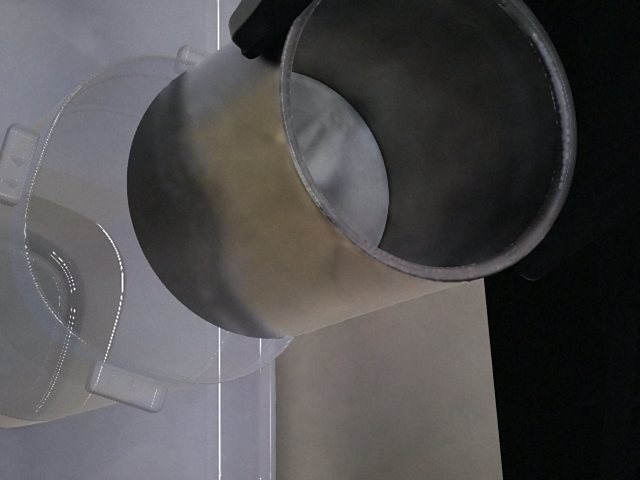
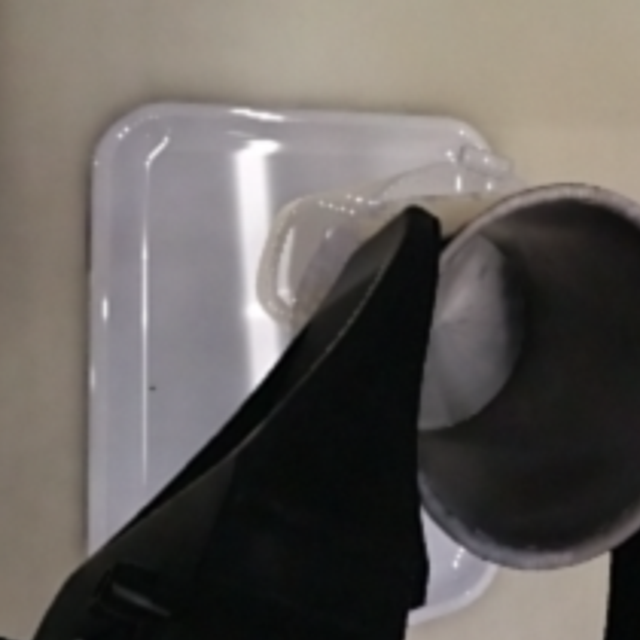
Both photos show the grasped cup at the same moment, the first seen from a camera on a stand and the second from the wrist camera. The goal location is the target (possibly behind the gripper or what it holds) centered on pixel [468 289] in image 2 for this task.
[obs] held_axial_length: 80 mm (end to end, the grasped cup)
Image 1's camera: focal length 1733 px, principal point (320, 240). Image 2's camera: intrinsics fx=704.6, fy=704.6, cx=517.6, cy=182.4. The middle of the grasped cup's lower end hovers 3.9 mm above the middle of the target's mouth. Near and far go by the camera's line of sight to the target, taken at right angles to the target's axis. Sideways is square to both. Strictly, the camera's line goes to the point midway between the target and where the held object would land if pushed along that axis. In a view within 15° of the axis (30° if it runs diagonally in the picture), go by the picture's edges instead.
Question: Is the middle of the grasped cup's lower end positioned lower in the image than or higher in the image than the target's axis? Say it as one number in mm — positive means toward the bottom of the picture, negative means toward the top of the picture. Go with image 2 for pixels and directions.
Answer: 11.6
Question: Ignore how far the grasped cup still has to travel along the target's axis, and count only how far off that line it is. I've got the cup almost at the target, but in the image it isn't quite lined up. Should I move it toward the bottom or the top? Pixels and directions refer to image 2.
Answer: top
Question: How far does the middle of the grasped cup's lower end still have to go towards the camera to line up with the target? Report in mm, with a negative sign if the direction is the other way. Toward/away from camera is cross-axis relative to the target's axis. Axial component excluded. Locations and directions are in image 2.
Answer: -15.2
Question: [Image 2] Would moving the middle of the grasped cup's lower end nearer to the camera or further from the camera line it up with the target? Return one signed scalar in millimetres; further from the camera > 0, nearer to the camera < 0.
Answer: 15.2
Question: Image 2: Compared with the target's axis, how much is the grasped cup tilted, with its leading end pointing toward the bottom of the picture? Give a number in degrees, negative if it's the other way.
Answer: -1
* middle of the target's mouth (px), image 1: (187, 220)
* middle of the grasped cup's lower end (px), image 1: (262, 195)
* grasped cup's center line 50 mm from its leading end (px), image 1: (363, 145)
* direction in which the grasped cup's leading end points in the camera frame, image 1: [-0.47, 0.19, 0.86]
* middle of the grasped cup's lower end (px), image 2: (417, 319)
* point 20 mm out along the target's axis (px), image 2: (499, 294)
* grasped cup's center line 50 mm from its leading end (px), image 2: (499, 346)
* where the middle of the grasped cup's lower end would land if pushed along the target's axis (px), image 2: (412, 317)
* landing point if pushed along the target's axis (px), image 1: (255, 198)
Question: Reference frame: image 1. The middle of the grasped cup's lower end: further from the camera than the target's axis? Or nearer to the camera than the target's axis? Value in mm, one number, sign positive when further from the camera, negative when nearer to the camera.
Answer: 19.0
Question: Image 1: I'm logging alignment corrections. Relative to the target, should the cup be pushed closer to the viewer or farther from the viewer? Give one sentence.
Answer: It should be pushed closer to the viewer.
